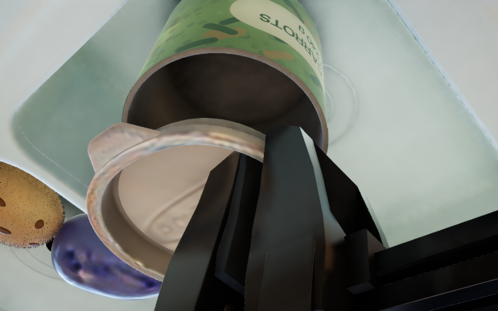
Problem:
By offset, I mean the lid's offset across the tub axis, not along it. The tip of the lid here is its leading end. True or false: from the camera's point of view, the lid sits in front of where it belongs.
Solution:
False

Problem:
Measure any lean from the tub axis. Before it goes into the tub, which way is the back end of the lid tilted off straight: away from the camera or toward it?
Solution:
The back end is tilted 4° away from the camera.
